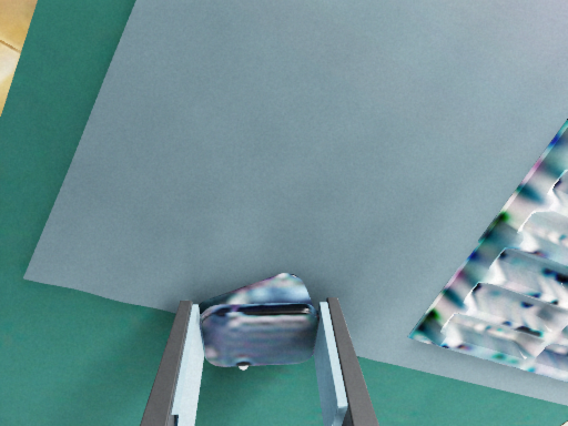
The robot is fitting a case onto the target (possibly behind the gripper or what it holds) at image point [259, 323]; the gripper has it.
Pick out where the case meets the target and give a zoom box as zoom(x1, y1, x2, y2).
zoom(180, 216, 390, 426)
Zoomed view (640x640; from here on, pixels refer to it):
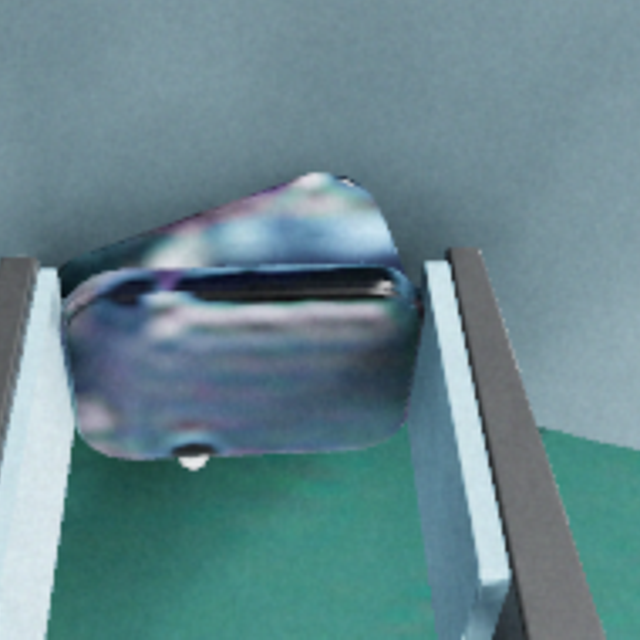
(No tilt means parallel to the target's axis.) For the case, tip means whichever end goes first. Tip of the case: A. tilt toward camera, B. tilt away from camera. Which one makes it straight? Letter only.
B
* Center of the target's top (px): (243, 328)
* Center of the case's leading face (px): (244, 351)
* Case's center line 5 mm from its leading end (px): (244, 385)
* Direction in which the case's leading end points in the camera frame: [-0.07, -0.59, 0.81]
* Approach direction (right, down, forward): [-0.08, -0.43, 0.90]
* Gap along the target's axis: 4.1 mm
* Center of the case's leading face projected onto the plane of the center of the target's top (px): (243, 329)
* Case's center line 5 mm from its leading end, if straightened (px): (244, 380)
